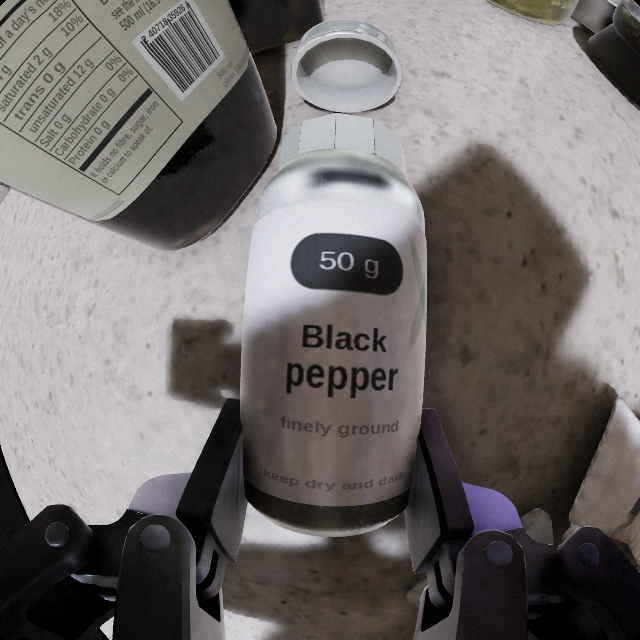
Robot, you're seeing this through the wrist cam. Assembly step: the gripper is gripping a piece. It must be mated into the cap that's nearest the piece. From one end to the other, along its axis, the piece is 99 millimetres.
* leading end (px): (342, 156)
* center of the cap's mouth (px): (346, 76)
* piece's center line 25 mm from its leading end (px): (340, 229)
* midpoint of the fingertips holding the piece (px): (331, 427)
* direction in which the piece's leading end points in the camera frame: [0.06, -0.99, 0.14]
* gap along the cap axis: 44.2 mm
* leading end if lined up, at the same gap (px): (349, 160)
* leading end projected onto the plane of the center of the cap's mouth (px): (341, 72)
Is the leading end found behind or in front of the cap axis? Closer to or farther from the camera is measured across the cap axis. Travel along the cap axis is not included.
in front
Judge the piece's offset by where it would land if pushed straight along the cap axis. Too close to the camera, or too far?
Too close.
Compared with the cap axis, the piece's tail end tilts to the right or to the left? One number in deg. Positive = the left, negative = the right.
1
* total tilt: 1°
